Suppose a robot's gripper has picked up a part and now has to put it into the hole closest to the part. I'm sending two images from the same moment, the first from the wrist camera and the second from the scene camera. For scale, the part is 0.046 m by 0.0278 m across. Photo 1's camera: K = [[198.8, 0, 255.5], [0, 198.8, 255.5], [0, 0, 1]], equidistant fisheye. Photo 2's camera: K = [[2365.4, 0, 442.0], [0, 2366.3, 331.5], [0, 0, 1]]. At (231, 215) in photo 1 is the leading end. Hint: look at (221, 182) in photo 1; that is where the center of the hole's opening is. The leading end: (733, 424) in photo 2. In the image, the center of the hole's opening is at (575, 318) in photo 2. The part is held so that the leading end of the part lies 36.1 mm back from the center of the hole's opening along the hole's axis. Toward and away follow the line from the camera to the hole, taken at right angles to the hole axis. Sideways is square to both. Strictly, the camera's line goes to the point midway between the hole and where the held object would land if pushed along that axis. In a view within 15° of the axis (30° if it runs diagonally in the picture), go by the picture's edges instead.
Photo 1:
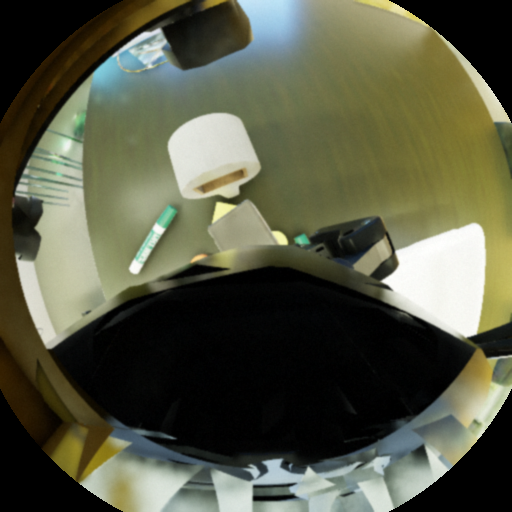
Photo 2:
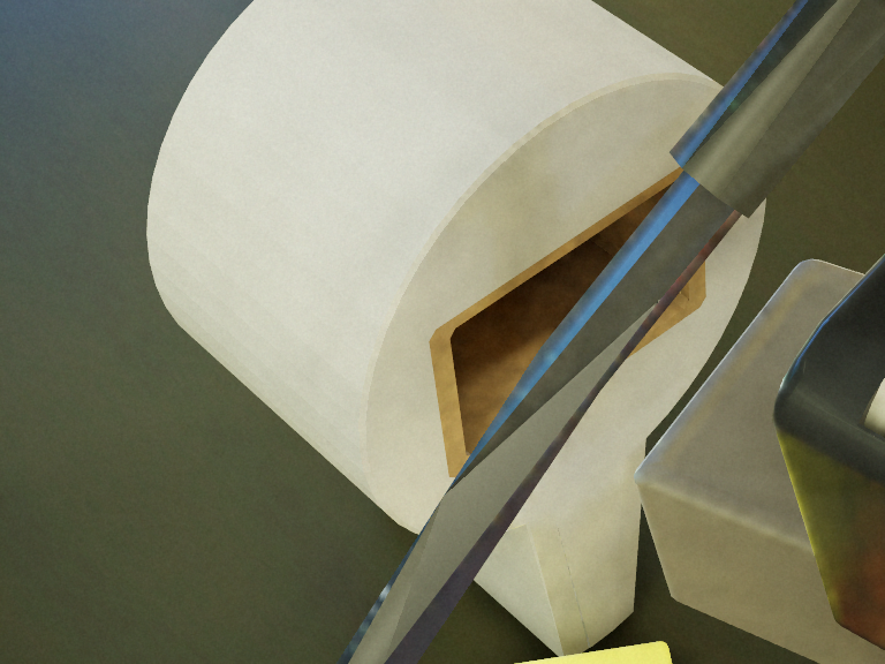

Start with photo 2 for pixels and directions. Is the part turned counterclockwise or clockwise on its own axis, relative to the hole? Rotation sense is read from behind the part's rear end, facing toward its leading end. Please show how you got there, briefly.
Across its leading end, its midline runs from (646, 538) to (816, 316)
Matched to the hole, that would run from (643, 527) to (818, 327)
So it's rolled about 6° counterclockwise
Answer: counterclockwise

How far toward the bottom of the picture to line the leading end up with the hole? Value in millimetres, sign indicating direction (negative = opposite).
1.8

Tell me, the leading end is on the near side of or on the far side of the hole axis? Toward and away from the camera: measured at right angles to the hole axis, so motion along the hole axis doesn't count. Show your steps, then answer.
Photo 2: leading end at (733, 424), hole at (575, 318)
Photo 1: leading end at (231, 215), hole at (221, 182)
Let g be the gap along the axis, d the offset away from photo 2's camera, and s the offset downward in photo 2
s ≈ -1.8 mm
In photo 2 it looks 27.0 mm out along the axis: 0.84 g + 0.54 d = 27.0
In photo 1 it looks -2.3 mm across the axis (right is positive): 0.61 d - 0.79 s = -2.3
Solving: g = 36.1 mm, d = -6.1 mm
Answer: near side

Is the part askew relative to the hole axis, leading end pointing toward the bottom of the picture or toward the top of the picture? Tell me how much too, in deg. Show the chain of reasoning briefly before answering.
Leading end at (733, 424)
10 mm back along its center line: (793, 446)
If it were straight, that would be at (784, 462)
The difference has a component of 18.5 px toward the top of the picture
At about 7.15 px/mm, that's 18.5 / 7.15 = 2.6 mm
Its rear end leans asin(2.6 / 10) = 15° that way, so its leading end points toward the bottom of the picture
Answer: down, 15 deg
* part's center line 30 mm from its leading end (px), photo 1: (247, 241)
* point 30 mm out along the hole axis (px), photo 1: (231, 209)
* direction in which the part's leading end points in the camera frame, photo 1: [-0.53, -0.85, 0.06]
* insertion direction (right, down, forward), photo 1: [-0.34, -0.94, -0.10]
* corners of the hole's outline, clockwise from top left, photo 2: (449, 332), (685, 174), (689, 305), (467, 460)
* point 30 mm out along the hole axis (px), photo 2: (712, 423)
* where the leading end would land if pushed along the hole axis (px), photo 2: (565, 295)
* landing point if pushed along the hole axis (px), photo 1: (218, 181)

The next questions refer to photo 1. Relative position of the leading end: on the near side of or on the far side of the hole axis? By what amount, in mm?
near side, 5.9 mm

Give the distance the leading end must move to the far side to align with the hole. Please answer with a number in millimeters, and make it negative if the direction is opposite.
5.9
